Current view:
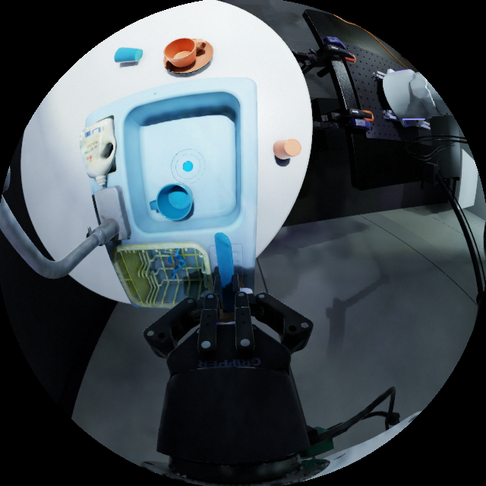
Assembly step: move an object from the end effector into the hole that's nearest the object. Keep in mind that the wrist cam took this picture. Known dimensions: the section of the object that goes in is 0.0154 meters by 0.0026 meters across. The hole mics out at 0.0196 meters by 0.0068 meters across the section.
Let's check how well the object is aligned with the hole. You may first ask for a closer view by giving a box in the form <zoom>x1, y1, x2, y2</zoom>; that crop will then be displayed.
<zoom>180, 250, 280, 350</zoom>
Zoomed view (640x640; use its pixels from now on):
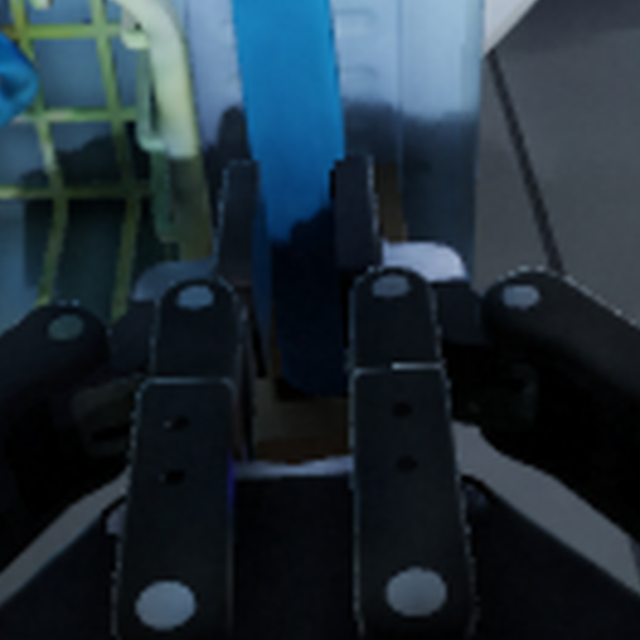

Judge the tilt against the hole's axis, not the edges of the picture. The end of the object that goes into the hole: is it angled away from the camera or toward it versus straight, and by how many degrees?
Toward the camera, 9°

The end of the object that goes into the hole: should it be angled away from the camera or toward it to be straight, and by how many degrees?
Away from the camera, 9°

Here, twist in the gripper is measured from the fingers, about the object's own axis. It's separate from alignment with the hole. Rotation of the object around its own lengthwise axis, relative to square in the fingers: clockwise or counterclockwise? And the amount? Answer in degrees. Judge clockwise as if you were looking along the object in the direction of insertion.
Clockwise, 17 deg

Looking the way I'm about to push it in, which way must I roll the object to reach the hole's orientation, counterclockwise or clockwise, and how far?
Counterclockwise, 17°.

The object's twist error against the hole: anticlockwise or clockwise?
The twist error is clockwise.

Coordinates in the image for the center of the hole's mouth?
(319, 386)

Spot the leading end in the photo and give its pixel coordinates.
(321, 392)

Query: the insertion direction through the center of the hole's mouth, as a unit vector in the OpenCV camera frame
[0.05, 0.89, 0.46]

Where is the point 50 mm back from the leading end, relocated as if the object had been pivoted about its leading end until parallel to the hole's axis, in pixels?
(293, 208)
